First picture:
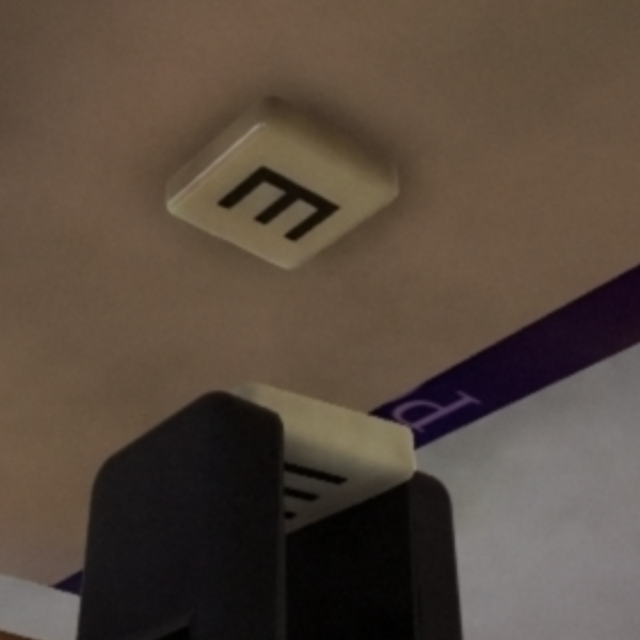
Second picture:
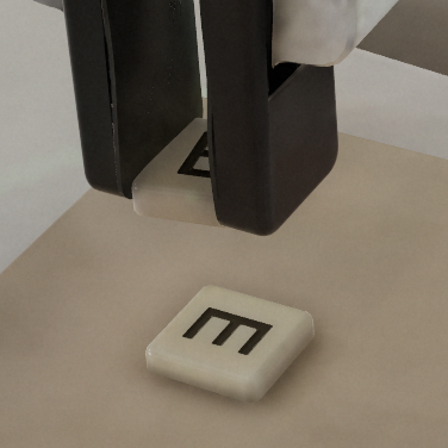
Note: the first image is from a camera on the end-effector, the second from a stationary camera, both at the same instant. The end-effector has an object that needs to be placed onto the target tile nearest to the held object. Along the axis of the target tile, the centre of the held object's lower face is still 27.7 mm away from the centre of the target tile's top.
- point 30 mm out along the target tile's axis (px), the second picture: (216, 159)
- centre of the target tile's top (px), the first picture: (281, 204)

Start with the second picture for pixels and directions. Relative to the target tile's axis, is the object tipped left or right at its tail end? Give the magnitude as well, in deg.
left, 1°

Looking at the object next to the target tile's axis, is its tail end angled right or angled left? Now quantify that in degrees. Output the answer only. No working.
left, 1°
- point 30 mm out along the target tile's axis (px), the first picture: (285, 449)

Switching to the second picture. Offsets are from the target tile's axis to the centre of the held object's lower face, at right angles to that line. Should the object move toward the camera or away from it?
away

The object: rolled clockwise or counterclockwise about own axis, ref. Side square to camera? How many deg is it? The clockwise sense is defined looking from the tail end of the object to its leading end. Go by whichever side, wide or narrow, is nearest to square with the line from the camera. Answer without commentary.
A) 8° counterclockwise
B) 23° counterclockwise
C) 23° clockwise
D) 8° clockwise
C
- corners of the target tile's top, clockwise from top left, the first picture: (158, 213), (268, 117), (406, 195), (292, 276)
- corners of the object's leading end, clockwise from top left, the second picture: (181, 141), (307, 158), (262, 234), (130, 215)

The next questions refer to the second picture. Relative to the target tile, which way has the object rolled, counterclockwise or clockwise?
counterclockwise
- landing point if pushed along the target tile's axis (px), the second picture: (232, 343)
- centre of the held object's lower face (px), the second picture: (220, 186)
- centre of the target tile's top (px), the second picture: (229, 330)
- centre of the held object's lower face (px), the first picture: (283, 444)
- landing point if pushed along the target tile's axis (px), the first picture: (279, 223)
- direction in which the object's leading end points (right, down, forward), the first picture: [0.00, -0.84, 0.55]
